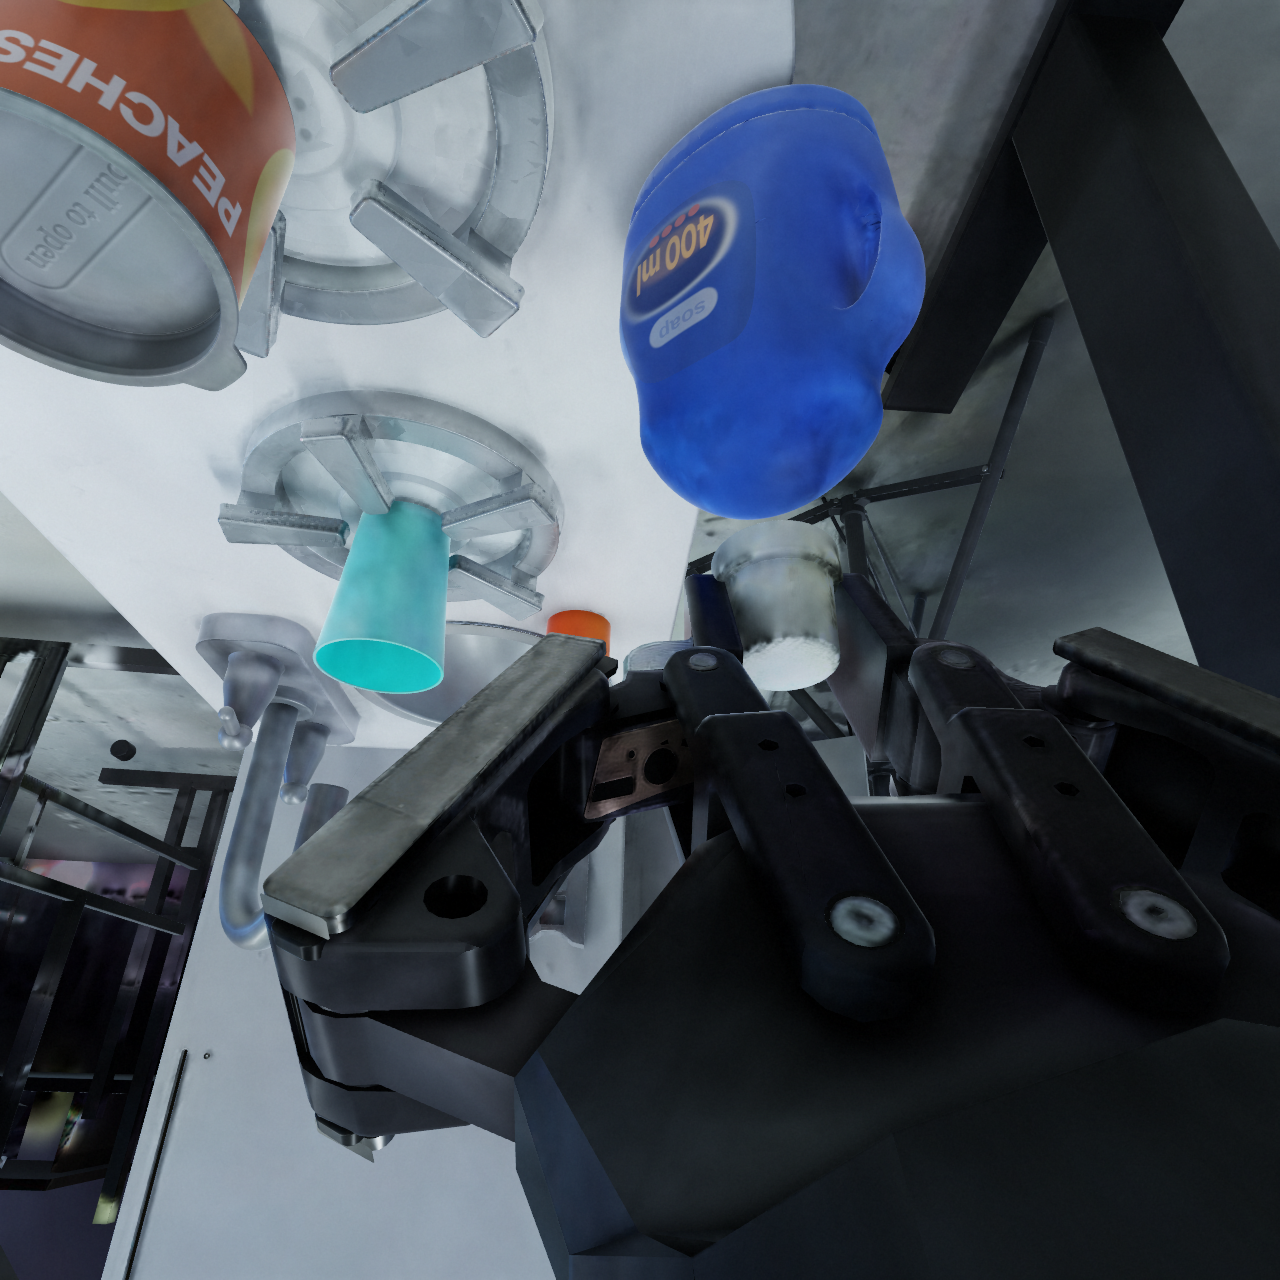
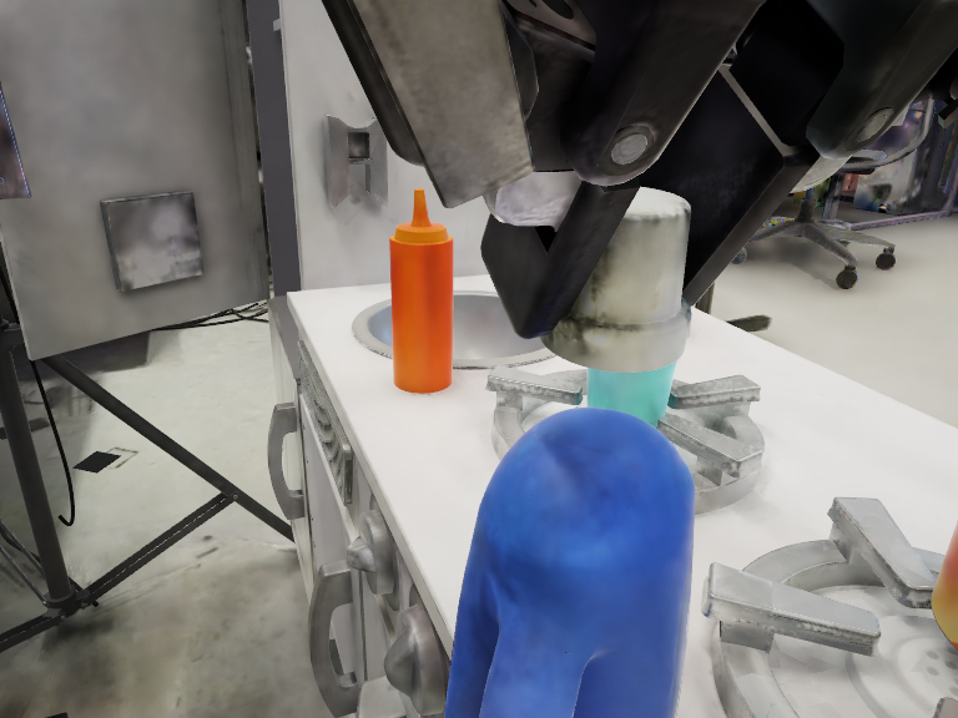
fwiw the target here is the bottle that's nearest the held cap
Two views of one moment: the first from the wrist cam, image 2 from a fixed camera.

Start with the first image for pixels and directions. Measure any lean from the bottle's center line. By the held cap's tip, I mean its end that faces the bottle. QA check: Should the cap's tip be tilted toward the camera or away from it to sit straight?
The tip should be tilted 5° toward the camera.
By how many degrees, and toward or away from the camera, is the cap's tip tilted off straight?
5 degrees, away from the camera.
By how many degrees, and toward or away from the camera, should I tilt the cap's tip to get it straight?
5 degrees, toward the camera.
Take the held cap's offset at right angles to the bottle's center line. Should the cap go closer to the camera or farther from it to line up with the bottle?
Farther
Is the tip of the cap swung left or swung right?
It's swung left.
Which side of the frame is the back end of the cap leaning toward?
Right
